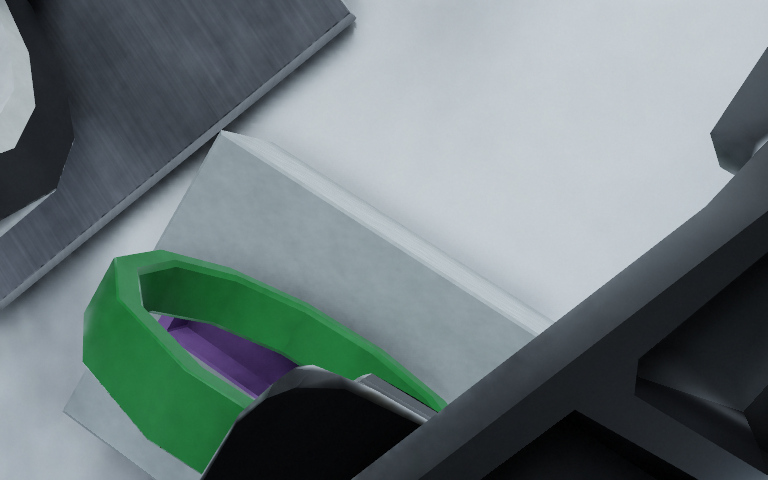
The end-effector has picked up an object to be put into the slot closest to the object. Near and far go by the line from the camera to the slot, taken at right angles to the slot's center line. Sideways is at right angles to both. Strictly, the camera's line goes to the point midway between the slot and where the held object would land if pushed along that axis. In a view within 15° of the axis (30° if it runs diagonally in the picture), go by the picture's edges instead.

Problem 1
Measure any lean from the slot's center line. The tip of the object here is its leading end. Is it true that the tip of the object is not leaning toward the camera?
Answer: Yes
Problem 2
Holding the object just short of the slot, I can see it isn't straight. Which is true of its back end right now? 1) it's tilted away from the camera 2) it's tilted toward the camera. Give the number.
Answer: 2
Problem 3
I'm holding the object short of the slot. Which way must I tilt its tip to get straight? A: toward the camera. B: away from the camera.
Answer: A
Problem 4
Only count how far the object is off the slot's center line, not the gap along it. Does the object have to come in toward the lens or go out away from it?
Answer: out
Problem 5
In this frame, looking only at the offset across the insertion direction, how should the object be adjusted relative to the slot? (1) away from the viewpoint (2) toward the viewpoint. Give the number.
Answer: 1
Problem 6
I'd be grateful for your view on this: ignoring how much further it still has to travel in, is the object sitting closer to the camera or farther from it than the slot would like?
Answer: closer
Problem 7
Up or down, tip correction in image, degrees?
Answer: Down 3.9°
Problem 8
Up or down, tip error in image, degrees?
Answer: Up 3.9°
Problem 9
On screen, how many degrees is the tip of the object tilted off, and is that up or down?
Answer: 3.9°, up
